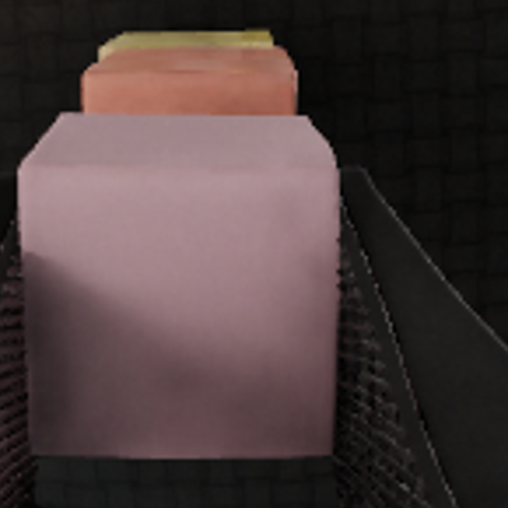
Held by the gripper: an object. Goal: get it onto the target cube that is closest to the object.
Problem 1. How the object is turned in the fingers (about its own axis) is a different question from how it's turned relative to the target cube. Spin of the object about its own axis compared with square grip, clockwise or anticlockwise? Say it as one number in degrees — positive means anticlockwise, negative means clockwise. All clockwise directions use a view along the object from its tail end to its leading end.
-1.2
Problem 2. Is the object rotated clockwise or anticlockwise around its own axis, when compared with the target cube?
Clockwise
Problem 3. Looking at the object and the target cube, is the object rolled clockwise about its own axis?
Yes
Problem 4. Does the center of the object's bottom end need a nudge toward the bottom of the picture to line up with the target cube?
No
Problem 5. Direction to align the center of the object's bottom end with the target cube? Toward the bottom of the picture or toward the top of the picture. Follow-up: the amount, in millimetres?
Up, 2.8 mm
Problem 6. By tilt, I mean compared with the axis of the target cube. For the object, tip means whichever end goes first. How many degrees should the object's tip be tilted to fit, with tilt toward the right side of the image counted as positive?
3.6°
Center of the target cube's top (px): [189, 176]
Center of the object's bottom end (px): [183, 233]
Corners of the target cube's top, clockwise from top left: [79, 71], [295, 67], [297, 275], [90, 277]
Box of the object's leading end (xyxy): [59, 112, 308, 344]
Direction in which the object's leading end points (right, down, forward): [-0.05, -0.07, 1.00]
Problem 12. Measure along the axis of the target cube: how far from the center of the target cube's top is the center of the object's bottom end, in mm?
Unclear from nearly end-on: probably 14 to 31 mm. A look from the side would help.
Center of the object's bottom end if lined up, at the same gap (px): [179, 214]
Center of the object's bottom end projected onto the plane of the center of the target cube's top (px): [193, 193]
